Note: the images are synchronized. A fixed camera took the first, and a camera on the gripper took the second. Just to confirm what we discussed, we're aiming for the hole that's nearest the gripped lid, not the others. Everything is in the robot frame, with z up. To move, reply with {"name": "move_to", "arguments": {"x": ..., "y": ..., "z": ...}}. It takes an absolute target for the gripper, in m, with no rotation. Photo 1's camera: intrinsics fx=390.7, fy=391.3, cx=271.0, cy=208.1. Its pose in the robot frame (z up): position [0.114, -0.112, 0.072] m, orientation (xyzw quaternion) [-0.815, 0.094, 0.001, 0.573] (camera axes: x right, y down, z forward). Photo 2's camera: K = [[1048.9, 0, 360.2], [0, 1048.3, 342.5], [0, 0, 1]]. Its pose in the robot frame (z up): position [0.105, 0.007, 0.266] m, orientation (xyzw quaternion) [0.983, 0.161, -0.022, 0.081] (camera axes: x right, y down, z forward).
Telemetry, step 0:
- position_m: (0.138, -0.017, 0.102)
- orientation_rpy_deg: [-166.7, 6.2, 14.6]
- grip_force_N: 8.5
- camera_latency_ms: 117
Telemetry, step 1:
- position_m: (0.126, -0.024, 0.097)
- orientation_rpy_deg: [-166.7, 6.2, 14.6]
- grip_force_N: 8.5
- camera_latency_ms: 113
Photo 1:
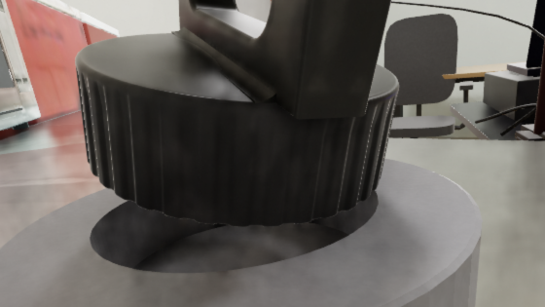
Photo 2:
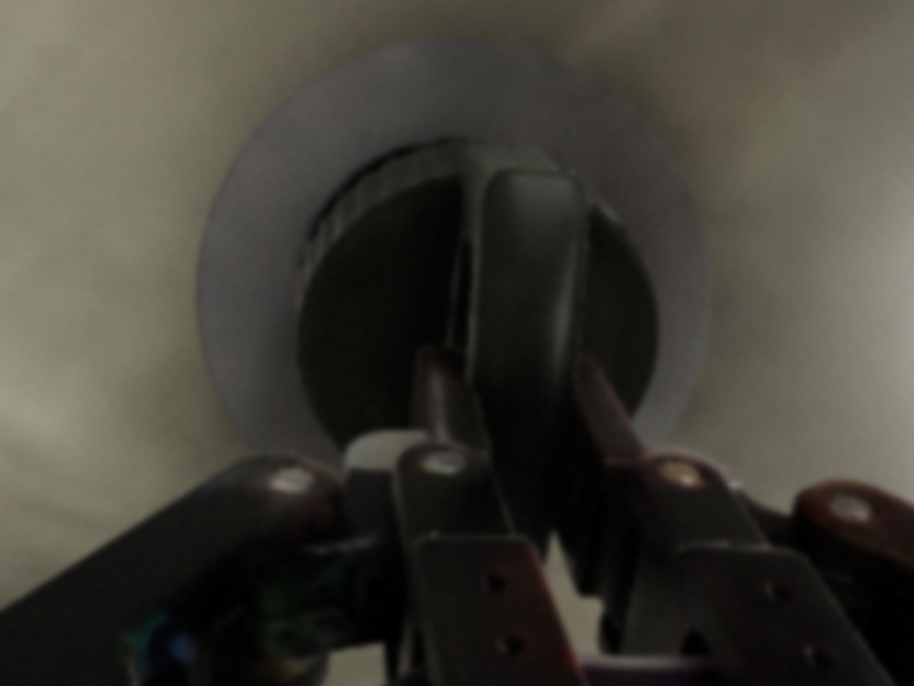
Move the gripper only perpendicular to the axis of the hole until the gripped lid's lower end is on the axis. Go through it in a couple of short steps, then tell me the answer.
Now at (0.126, -0.024, 0.097)
Move by (-0.003, -0.001, 0.000)
x: 0.126 - 0.003 = 0.123
y: -0.024 - 0.001 = -0.025
z: 0.097 + 0.000 = 0.097
Final answer: {"name": "move_to", "arguments": {"x": 0.123, "y": -0.025, "z": 0.097}}
